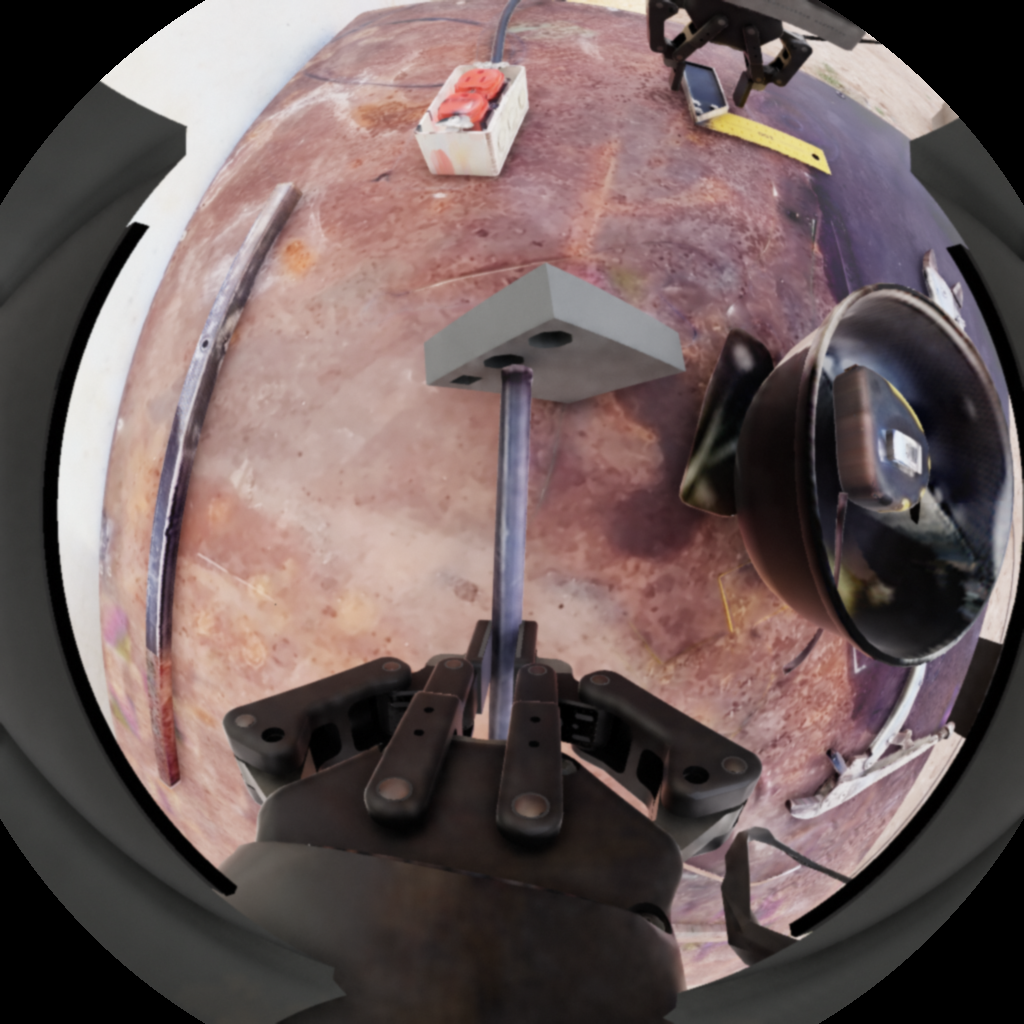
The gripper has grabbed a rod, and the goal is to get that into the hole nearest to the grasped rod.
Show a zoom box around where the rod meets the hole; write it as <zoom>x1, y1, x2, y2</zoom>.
<zoom>430, 290, 620, 480</zoom>
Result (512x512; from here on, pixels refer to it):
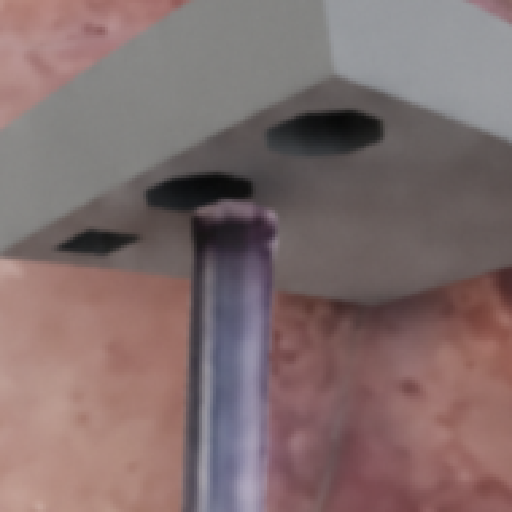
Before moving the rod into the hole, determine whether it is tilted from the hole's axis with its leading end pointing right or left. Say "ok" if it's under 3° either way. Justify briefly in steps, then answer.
Leading end at [235, 209]
30 mm back along its center line: [227, 409]
If it were straight, that would be at [257, 409]
The difference has a component of 29.8 px left
At about 7.04 px/mm, that's 29.8 / 7.04 = 4.2 mm
Its rear end leans asin(4.2 / 30) = 8° that way, so its leading end points right
So: right
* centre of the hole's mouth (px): [198, 193]
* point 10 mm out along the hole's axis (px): [205, 257]
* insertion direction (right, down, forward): [-0.10, -0.99, -0.02]
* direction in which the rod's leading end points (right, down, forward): [0.04, -1.00, -0.02]
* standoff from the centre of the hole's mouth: 2.9 mm
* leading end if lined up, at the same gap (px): [200, 211]
